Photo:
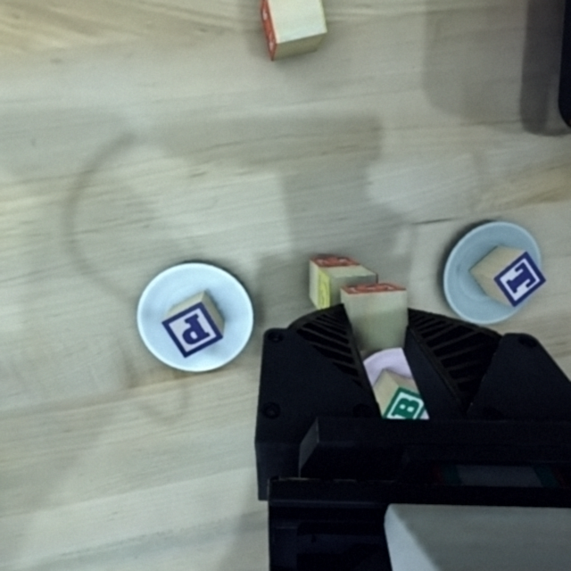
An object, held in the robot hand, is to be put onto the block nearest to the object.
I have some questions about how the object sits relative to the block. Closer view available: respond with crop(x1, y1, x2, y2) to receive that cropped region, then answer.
crop(320, 260, 430, 370)
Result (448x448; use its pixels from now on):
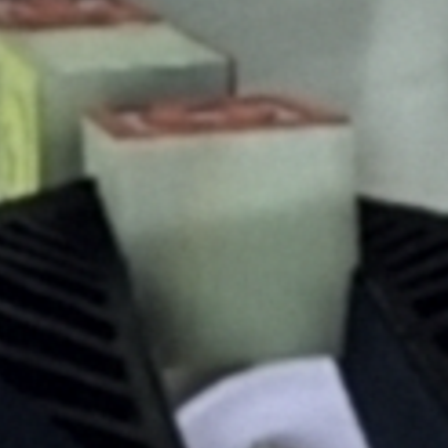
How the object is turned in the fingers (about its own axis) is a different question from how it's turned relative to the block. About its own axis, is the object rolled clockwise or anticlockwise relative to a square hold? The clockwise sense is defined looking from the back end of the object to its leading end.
Anticlockwise
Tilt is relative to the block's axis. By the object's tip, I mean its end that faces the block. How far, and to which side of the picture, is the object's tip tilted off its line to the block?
7° to the right
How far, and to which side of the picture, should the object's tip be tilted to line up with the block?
7° to the left
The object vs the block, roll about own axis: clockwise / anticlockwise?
Anticlockwise
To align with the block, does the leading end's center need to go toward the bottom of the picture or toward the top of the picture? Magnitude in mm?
4.5 mm up
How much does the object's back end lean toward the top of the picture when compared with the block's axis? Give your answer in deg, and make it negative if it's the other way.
7
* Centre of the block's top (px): (136, 161)
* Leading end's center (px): (189, 204)
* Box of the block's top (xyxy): [36, 60, 236, 260]
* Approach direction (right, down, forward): [-0.13, -0.24, 0.96]
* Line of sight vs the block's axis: 24 deg
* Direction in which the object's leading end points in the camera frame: [0.01, -0.11, 0.99]
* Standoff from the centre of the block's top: 7.3 mm
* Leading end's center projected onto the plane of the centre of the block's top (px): (172, 189)
